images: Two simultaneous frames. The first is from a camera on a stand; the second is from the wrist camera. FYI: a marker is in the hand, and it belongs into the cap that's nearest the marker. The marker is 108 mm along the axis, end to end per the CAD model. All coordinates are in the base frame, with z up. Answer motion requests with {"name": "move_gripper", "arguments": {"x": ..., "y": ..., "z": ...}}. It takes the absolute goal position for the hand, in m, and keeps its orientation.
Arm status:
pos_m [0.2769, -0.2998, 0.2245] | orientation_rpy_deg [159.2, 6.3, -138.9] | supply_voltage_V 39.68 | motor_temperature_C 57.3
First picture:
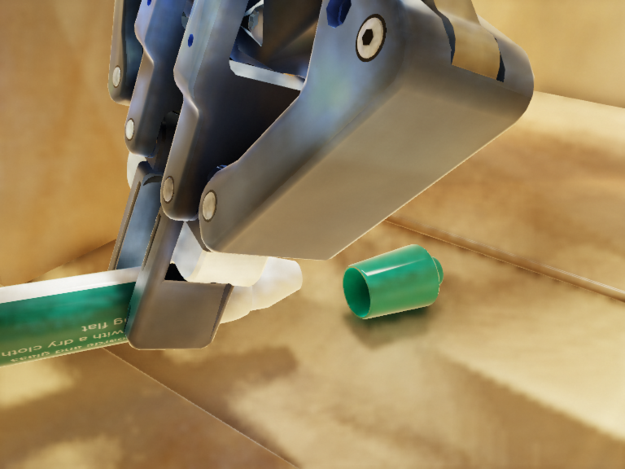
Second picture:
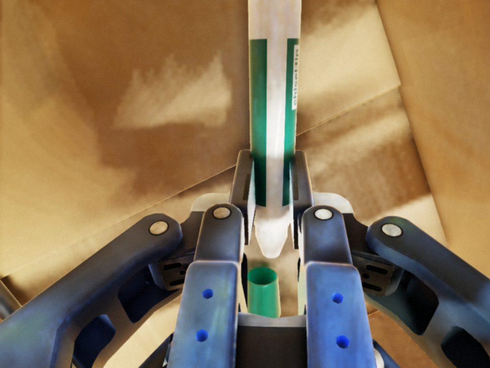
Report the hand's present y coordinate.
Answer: -0.2998 m
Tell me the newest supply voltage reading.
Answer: 39.68 V
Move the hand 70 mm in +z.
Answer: {"name": "move_gripper", "arguments": {"x": 0.2769, "y": -0.2998, "z": 0.2945}}
